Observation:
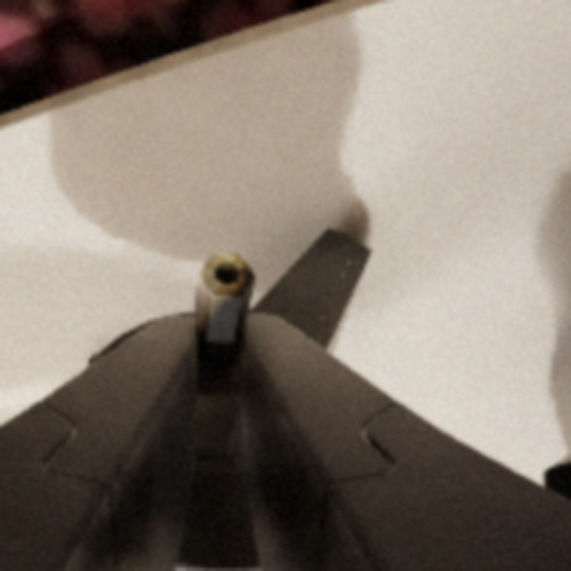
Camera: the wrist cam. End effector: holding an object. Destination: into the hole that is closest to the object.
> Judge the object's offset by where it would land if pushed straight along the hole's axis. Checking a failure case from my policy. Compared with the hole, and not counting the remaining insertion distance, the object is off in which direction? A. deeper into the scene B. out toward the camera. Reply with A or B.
A
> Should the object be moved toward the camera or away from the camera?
toward the camera
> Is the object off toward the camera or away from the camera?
away from the camera
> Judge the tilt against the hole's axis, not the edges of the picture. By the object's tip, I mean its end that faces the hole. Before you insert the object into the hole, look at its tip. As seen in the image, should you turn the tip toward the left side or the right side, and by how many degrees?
The left side, 1.7 degrees
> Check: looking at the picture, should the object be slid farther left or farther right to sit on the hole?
Farther right
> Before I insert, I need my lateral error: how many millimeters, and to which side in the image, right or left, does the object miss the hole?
2.6 mm, left
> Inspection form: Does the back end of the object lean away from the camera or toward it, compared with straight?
The back end leans 9.2° toward the camera.
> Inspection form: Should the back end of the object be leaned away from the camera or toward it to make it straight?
The back end should be leaned 9.2° away from the camera.
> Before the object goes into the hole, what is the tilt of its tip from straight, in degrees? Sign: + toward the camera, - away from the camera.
-9.2°
